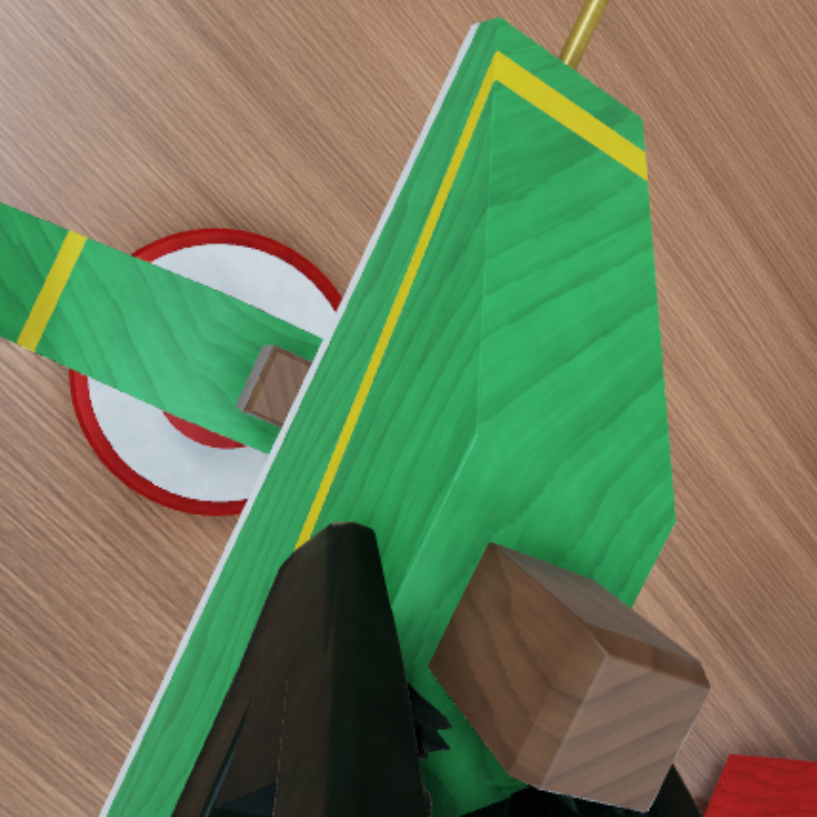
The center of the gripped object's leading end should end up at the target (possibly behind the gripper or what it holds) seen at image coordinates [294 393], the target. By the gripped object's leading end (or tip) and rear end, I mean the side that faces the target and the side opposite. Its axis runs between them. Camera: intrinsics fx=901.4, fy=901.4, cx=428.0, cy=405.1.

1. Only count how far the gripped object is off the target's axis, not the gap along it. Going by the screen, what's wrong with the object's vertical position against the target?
It's low
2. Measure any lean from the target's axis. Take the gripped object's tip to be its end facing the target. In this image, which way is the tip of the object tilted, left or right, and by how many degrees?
Left, 6 degrees
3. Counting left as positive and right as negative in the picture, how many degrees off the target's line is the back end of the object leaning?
-6°
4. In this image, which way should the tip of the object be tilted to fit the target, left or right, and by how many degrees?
Right, 6 degrees
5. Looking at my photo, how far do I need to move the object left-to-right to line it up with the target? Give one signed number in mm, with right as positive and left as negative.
-3.5 mm
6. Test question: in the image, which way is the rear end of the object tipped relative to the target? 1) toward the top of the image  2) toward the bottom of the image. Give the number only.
2
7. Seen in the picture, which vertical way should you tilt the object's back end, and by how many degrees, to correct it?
Up, 11°
